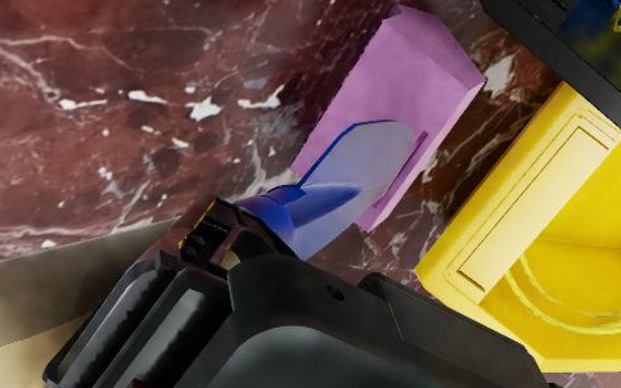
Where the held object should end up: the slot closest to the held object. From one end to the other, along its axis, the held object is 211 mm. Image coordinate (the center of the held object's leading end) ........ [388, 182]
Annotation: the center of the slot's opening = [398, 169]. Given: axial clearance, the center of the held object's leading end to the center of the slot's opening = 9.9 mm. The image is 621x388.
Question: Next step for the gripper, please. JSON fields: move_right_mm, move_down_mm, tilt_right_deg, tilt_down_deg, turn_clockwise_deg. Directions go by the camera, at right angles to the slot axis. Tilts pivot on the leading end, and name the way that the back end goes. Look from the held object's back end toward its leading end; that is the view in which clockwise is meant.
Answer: {"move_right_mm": -0.5, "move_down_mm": -1.8, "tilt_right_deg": -5, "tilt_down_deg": 11, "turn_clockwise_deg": 0}
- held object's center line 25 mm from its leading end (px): [364, 190]
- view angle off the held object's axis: 19°
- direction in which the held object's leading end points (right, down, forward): [0.25, -0.11, 0.96]
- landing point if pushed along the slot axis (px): [399, 174]
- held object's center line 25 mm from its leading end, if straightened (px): [358, 204]
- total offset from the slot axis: 1.9 mm
